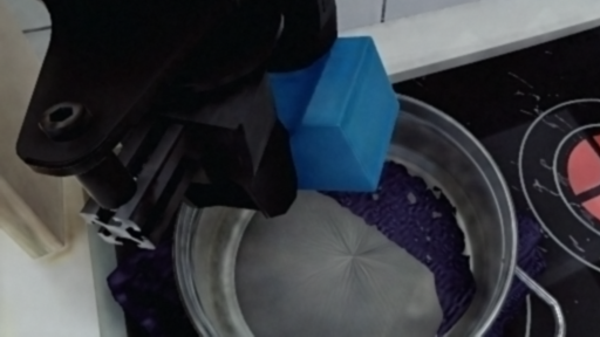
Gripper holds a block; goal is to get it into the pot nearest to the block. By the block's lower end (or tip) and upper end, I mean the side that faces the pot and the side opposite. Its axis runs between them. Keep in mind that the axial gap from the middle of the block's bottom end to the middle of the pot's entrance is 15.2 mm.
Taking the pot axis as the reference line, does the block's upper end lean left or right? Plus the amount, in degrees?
Left, 20 degrees

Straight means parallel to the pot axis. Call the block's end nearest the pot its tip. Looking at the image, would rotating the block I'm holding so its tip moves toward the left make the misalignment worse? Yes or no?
No

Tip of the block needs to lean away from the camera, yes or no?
Yes

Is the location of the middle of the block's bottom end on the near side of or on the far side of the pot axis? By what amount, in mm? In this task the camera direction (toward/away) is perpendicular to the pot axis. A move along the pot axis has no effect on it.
Far side, 15 mm

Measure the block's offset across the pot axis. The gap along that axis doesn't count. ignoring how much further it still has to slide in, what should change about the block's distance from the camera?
make it closer

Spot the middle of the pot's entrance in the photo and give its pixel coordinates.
x=355, y=214

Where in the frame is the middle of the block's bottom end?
x=286, y=146

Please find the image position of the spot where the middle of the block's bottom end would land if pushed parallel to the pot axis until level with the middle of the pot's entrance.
x=289, y=174

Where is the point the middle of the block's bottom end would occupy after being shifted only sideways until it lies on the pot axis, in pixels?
x=357, y=187
